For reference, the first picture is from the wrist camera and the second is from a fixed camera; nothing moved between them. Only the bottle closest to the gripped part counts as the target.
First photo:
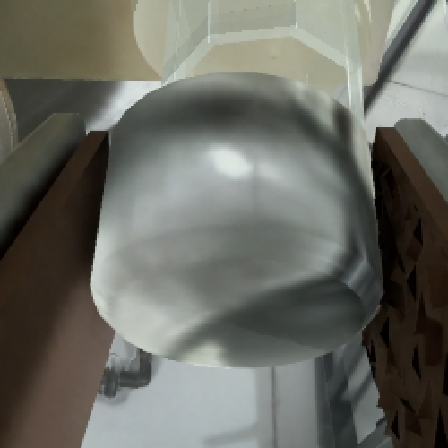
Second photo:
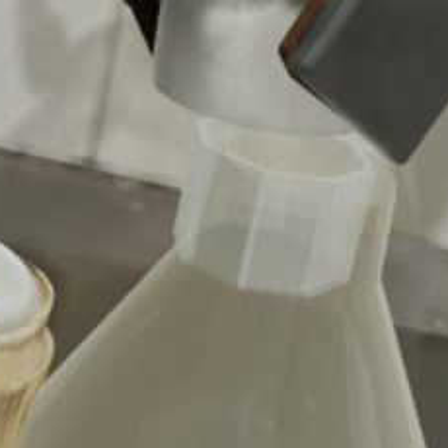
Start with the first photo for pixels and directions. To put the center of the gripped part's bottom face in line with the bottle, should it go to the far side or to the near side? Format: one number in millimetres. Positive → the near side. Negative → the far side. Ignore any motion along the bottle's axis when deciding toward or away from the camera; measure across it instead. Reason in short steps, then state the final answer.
The first photo: leading end at [240, 162], bottle at [266, 106]
The second photo: leading end at [265, 92], bottle at [285, 145]
Let g be the gap along the axis, d the offset away from the first photo's camera, and s the offset to the right in the first photo
s ≈ -3.2 mm
In the first photo it looks 6.4 mm out along the axis: 0.72 g + 0.7 d + 0.02 s = 6.4
In the second photo it looks 6.0 mm out along the axis: 0.95 g - 0.25 d - 0.2 s = 6.0
Solving: g = 6.4 mm, d = 2.7 mm
Answer: 2.7

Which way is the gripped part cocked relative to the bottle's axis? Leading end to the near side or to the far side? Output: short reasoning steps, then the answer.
Leading end at [240, 162]
20 mm back along its center line: [236, 320]
If it were straight, that would be at [240, 316]
The difference has a component of 4.6 px to the far side
At about 4.7 px/mm, that's 4.6 / 4.7 = 1.0 mm
Its rear end leans asin(1.0 / 20) = 3° that way, so its leading end points to the near side
Answer: near side

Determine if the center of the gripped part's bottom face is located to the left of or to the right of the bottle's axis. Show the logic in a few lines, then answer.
Leading end at [240, 162], bottle at [266, 106]
Gap along the axis ≈ 6.4 mm
Pushed straight on, it lands at [240, 122]
Its miss has a component of 26.3 px left
Scale that way ≈ 8.35 px/mm
Offset = 26.3 / 8.35 = 3.1 mm
Answer: left

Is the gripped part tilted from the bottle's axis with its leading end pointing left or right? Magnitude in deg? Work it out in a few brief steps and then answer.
Leading end at [240, 162]
20 mm back along its center line: [236, 320]
If it were straight, that would be at [240, 316]
The difference has a component of 3.6 px left
At about 9.93 px/mm, that's 3.6 / 9.93 = 0.4 mm
Its rear end leans asin(0.4 / 20) = 1° that way, so its leading end points right
Answer: 1 deg right
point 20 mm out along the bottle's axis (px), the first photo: [270, 248]
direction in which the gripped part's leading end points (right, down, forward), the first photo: [0.00, -0.84, 0.55]
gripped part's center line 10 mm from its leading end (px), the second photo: [278, 18]
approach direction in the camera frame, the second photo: [-0.24, 0.88, 0.40]
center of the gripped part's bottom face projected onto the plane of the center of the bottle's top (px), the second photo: [255, 138]

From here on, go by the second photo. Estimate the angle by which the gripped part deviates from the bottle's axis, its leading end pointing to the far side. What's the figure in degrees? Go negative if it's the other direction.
1
